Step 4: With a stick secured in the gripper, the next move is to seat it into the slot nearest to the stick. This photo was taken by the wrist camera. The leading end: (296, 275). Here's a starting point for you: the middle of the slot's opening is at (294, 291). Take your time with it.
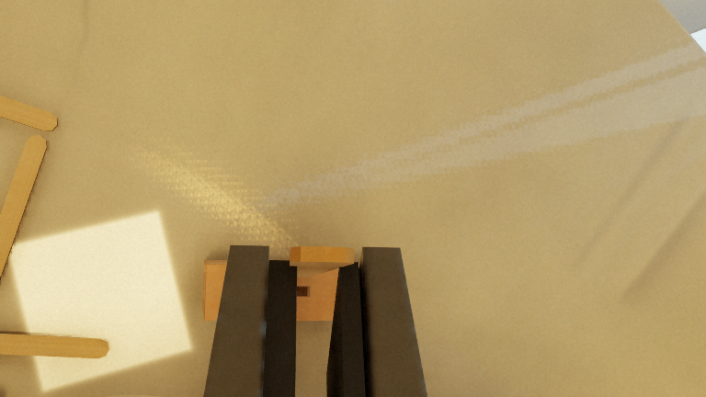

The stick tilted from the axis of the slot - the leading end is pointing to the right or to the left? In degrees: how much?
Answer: 7° right

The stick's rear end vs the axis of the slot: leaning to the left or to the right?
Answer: left

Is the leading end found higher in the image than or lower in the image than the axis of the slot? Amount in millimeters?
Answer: 4.4 mm higher

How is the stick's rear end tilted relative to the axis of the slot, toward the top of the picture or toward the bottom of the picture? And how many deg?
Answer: 4° up

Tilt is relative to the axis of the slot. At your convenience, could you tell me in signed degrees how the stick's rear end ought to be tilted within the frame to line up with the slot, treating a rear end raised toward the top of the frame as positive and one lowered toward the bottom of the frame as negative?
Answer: -4°

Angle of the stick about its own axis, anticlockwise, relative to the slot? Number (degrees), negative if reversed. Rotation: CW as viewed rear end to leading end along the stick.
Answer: 0
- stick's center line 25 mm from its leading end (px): (298, 273)
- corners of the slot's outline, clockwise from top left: (282, 286), (307, 286), (307, 296), (282, 295)
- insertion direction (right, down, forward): [-0.21, 0.04, 0.98]
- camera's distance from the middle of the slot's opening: 20.4 cm

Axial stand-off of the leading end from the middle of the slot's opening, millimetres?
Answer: Hard to tell from nearly end-on: probably 0 to 5 mm. A side view would settle it.
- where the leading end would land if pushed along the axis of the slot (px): (295, 274)
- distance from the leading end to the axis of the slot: 4.5 mm
